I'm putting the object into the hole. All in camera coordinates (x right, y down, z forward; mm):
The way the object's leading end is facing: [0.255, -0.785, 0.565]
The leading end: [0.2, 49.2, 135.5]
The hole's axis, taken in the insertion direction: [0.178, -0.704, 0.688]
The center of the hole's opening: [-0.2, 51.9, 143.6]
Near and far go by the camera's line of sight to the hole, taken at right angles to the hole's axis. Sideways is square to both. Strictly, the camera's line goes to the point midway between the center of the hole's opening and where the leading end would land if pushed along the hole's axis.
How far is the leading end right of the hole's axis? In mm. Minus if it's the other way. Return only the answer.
0.4

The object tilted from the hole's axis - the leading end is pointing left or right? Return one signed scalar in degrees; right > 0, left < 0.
3.9

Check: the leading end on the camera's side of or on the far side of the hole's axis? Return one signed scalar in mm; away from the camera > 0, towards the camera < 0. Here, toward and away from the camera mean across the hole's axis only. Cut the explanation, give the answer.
-7.8

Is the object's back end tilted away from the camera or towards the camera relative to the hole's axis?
Away
